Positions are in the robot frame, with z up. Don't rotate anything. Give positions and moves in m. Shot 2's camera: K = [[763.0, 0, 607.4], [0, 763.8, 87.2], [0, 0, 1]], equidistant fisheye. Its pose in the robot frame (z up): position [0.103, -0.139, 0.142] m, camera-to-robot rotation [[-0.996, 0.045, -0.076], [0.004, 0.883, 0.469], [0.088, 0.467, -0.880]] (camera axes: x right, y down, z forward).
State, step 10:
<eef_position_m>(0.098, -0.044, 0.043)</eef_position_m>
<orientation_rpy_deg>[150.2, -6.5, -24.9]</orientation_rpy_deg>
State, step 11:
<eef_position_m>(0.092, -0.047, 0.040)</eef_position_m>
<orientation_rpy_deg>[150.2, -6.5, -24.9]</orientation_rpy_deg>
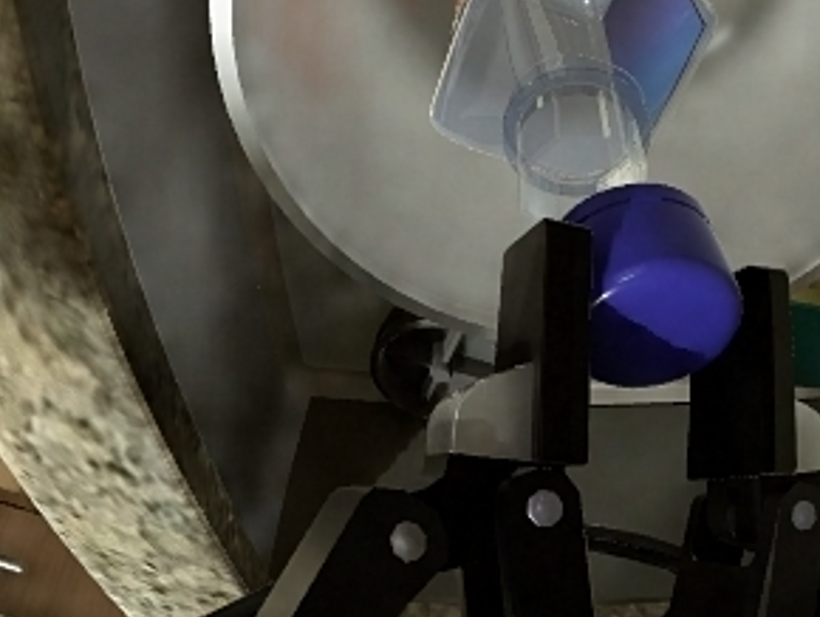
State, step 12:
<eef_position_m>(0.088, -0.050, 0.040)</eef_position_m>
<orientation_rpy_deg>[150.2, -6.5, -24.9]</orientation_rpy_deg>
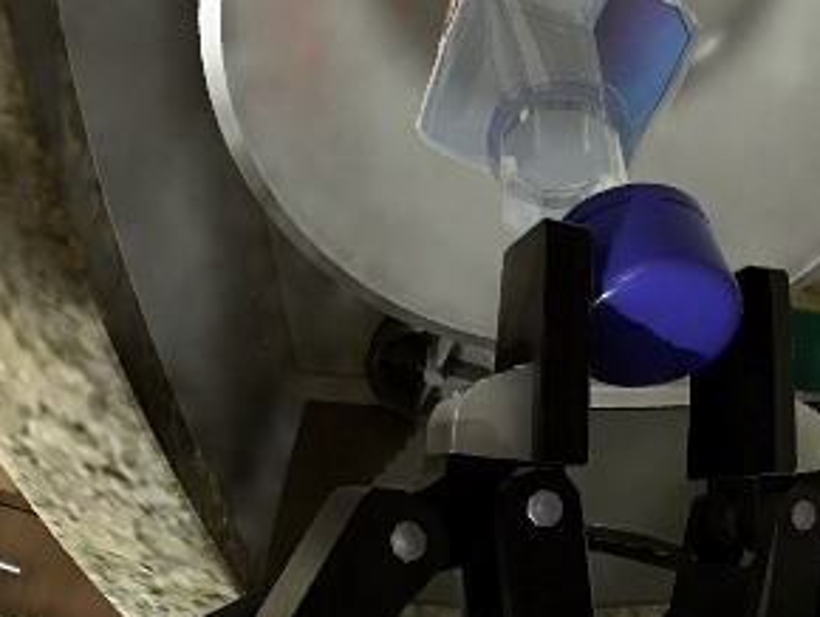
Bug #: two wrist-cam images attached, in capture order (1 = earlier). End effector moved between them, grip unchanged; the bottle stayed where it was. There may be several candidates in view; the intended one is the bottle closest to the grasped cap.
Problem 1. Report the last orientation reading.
[150.2, -6.5, -24.9]
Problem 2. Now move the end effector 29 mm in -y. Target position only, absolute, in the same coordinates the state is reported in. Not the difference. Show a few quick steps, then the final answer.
Now at (0.088, -0.050, 0.040)
Move by (0.000, -0.029, 0.000)
x: 0.088 + 0.000 = 0.088
y: -0.050 - 0.029 = -0.079
z: 0.040 + 0.000 = 0.040
Final answer: (0.088, -0.079, 0.040)
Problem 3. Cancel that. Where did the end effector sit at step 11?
(0.092, -0.047, 0.040)
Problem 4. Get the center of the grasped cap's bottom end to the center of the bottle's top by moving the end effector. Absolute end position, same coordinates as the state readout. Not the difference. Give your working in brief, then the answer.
Now at (0.088, -0.050, 0.040)
Move by (0.012, -0.003, -0.011)
x: 0.088 + 0.012 = 0.100
y: -0.050 - 0.003 = -0.053
z: 0.040 - 0.011 = 0.029
Final answer: (0.100, -0.053, 0.029)
